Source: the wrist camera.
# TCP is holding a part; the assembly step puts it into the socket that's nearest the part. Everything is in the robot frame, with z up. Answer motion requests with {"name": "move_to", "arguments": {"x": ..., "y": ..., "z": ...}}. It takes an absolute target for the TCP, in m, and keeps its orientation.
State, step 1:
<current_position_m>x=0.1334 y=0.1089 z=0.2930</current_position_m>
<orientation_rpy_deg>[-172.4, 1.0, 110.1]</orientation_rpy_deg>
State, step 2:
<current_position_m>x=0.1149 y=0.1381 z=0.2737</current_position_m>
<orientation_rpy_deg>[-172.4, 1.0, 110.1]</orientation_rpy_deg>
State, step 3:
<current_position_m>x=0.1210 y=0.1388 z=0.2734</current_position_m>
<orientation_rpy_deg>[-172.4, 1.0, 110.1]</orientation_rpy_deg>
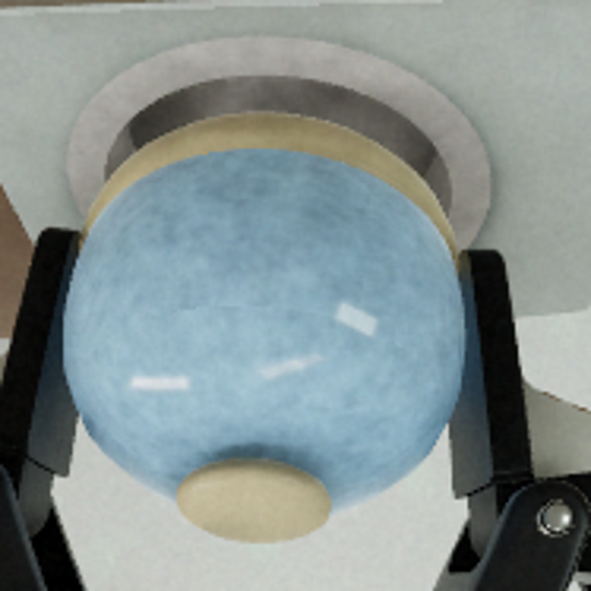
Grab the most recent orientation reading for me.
[-172.4, 1.0, 110.1]

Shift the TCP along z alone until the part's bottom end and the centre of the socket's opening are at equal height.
{"name": "move_to", "arguments": {"x": 0.1210, "y": 0.1388, "z": 0.2609}}

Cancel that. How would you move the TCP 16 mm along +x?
{"name": "move_to", "arguments": {"x": 0.1370, "y": 0.1388, "z": 0.2734}}
